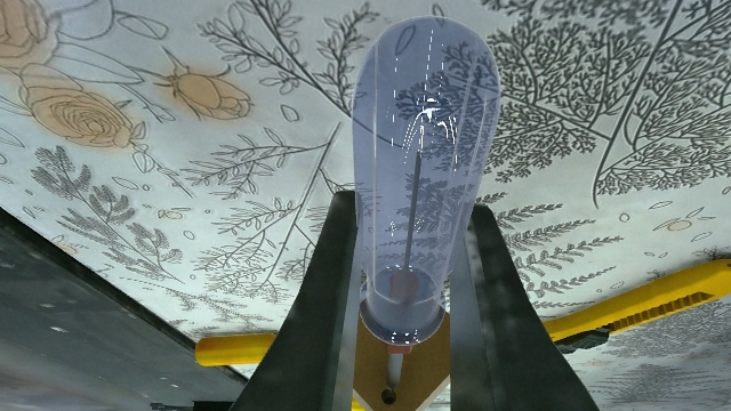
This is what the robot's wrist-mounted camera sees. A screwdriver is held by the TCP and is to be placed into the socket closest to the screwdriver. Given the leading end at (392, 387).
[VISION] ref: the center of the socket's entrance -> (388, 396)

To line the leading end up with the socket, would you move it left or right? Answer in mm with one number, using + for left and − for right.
1
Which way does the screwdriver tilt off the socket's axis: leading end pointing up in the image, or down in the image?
down
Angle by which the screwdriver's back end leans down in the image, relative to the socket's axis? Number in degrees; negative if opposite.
-4
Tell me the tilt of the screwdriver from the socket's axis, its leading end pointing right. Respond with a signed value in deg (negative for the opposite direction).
-2
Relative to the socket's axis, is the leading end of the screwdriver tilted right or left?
left
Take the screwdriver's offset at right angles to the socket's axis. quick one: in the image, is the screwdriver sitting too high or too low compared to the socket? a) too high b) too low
a
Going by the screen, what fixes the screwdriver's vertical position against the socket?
Bring it lower
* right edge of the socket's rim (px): (396, 396)
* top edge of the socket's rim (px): (388, 388)
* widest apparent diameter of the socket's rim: 16 px
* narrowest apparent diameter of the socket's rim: 15 px
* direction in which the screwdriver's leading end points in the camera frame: [0.01, 0.54, 0.84]
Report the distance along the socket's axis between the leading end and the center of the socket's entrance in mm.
Hard to tell from nearly end-on: roughly 0 to 20 mm. A side view would help.
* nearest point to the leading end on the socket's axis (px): (388, 393)
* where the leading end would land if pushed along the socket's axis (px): (392, 390)
